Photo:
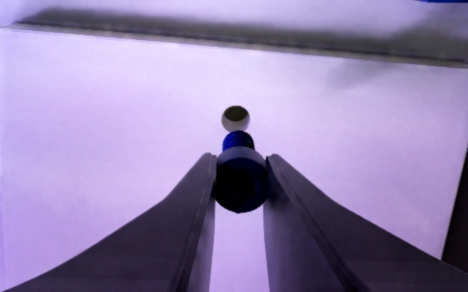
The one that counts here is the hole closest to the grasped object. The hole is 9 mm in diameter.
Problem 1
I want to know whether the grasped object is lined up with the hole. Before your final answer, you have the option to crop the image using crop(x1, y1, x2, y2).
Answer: crop(160, 90, 280, 210)
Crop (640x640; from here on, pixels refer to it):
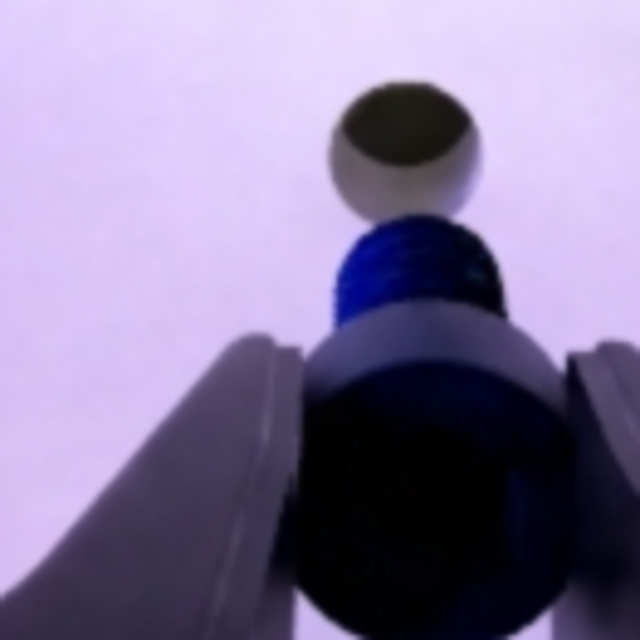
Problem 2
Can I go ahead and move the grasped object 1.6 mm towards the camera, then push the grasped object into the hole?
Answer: No. That move goes the wrong way. Move the grasped object 1.6 mm away from the camera. Then guide it straight in.
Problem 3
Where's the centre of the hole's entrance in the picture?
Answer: (407, 156)
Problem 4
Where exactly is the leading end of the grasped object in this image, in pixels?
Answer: (419, 291)
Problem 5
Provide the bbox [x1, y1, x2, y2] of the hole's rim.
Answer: [330, 83, 482, 229]
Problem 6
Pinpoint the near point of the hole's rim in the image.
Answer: (403, 81)
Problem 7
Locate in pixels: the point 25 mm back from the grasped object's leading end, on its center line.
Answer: (424, 486)
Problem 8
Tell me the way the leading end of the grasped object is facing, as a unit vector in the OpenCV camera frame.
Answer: [0.00, -0.32, 0.95]
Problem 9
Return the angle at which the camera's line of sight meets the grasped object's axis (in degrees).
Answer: 18°
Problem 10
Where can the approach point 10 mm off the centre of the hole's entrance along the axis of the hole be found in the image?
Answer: (409, 204)
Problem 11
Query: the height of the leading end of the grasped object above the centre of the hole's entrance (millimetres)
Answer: 30.5 mm
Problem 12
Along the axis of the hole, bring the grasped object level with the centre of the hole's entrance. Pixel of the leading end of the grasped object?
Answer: (409, 130)
